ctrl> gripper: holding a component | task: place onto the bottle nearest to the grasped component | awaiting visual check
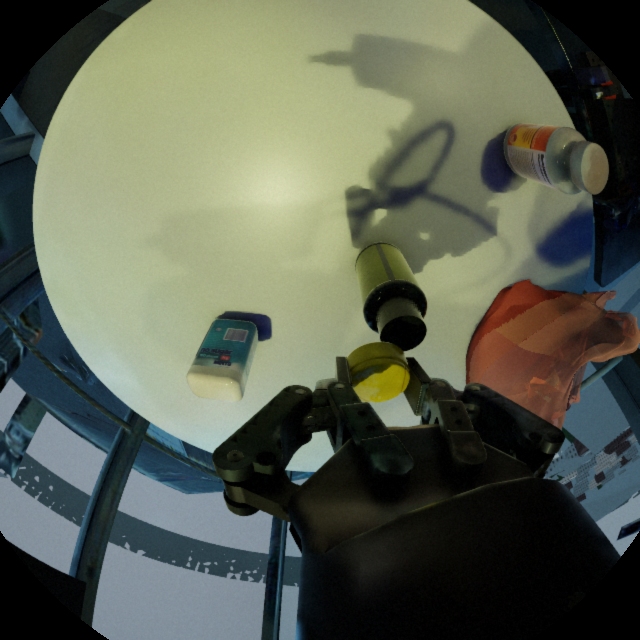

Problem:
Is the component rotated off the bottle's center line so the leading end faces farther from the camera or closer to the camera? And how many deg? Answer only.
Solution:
Closer, 1°

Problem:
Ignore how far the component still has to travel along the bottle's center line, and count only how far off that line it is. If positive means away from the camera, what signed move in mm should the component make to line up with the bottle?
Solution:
-3.0 mm

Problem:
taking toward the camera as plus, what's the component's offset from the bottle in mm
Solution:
-3.0 mm

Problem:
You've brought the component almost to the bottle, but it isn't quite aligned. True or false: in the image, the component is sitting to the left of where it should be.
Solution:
True

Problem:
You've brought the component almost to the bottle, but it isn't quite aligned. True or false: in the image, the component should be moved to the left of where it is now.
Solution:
False
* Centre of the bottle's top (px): x=403, y=334
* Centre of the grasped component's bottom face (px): x=375, y=364
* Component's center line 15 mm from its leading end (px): x=378, y=382
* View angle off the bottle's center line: 44°
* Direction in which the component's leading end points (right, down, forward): [0.01, -0.62, 0.78]
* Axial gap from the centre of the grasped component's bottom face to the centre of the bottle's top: 17.2 mm
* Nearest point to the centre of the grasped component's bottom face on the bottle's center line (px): x=409, y=352
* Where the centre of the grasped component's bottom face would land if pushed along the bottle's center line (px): x=372, y=345
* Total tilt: 1°
